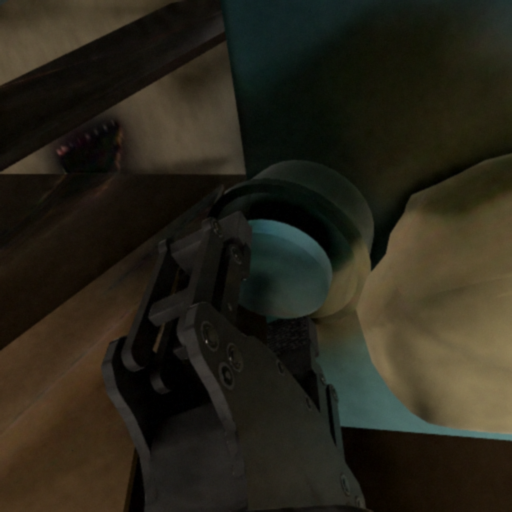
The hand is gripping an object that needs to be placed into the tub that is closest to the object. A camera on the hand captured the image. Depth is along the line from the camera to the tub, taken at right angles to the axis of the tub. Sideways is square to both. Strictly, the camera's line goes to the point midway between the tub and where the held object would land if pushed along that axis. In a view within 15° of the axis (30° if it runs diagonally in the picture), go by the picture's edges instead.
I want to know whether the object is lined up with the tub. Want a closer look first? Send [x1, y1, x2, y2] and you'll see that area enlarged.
[180, 120, 450, 390]
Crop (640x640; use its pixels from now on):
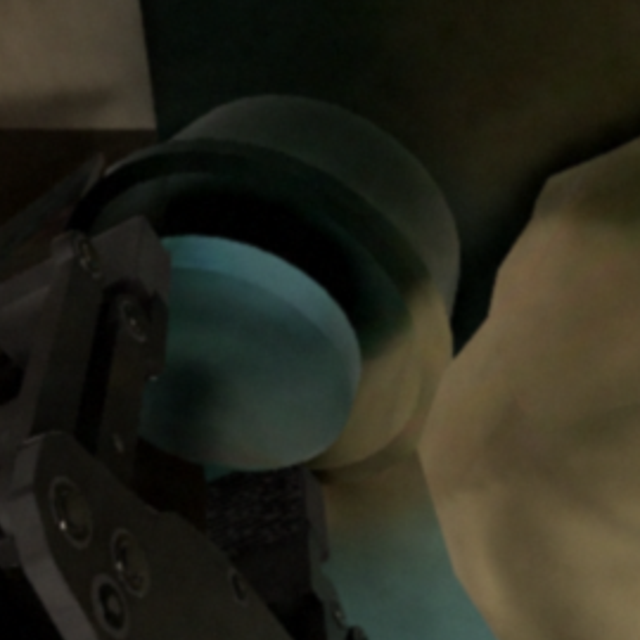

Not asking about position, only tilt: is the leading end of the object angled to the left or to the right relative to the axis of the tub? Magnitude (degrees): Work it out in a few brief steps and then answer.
Leading end at [227, 335]
10 mm back along its center line: [209, 380]
If it were straight, that would be at [200, 375]
The difference has a component of 9.6 px to the right
At about 6.52 px/mm, that's 9.6 / 6.52 = 1.5 mm
Its back end leans asin(1.5 / 10) = 9° that way, so its leading end points to the left
Final answer: left, 9°

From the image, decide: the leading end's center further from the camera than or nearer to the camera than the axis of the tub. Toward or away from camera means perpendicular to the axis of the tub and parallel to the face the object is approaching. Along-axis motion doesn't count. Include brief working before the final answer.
Leading end at [227, 335], tub at [241, 332]
Gap along the axis ≈ 13.0 mm
Pushed straight in, it lands at [258, 288]
Its miss has a component of 46.2 px nearer to the camera
Scale that way ≈ 4.17 px/mm
Offset = 46.2 / 4.17 = 11.1 mm
Final answer: nearer
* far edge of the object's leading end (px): [180, 407]
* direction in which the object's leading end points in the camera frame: [0.30, -0.68, 0.67]
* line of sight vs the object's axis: 48°
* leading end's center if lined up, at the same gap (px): [210, 379]
